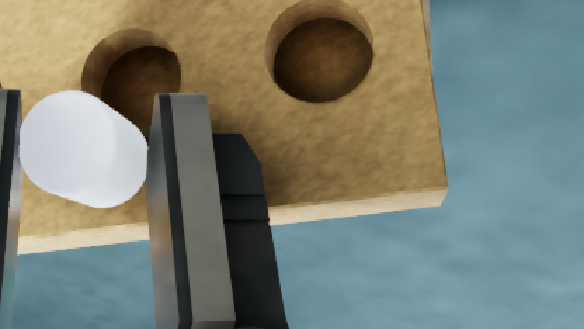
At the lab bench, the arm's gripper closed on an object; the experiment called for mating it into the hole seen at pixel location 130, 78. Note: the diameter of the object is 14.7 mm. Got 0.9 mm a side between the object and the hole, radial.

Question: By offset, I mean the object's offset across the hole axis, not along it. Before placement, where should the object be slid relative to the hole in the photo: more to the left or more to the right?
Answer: It should be slid more to the right.
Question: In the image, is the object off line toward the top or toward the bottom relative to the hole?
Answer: Toward the bottom
